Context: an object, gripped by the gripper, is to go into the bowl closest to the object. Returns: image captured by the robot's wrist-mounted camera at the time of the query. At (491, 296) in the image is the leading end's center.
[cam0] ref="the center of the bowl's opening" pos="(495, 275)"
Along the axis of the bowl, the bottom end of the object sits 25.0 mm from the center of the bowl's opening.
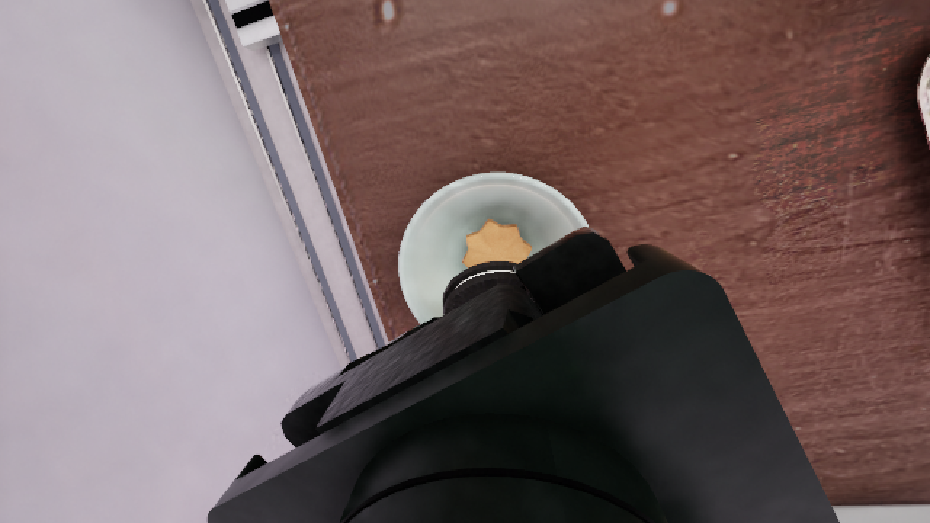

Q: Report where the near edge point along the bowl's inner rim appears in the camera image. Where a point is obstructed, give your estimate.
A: (502, 179)

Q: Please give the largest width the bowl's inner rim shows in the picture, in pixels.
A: 190

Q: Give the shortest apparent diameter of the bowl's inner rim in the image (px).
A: 176

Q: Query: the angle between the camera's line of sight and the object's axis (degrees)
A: 49.0

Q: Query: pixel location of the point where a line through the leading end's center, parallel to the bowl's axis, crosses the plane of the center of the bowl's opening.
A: (493, 276)

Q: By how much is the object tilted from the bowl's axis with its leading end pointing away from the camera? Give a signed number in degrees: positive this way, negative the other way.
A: -23.3

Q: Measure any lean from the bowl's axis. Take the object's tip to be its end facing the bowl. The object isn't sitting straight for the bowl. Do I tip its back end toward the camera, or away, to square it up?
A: Toward

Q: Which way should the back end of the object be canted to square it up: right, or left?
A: It should be canted left.

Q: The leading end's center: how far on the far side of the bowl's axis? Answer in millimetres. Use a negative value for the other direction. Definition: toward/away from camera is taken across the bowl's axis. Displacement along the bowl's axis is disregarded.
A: 1

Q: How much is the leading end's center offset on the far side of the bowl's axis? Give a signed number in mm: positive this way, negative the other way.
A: 1

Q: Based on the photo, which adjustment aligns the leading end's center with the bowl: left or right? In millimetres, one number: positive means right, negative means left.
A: 1

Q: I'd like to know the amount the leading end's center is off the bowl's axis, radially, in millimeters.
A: 1
